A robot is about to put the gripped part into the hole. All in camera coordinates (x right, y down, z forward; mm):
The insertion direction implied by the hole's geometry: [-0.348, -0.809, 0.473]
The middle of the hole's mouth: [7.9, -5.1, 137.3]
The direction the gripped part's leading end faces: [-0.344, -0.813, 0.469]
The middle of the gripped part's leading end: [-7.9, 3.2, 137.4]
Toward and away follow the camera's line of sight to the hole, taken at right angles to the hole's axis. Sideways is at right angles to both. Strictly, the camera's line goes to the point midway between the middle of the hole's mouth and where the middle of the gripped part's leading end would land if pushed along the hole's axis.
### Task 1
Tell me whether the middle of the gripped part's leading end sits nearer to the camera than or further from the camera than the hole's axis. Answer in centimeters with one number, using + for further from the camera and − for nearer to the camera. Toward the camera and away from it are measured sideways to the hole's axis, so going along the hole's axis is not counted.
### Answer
0.06

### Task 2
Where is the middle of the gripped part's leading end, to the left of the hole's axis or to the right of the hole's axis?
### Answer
Left

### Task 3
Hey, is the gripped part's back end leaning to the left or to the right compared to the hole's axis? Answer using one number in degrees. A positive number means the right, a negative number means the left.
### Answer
-0.3
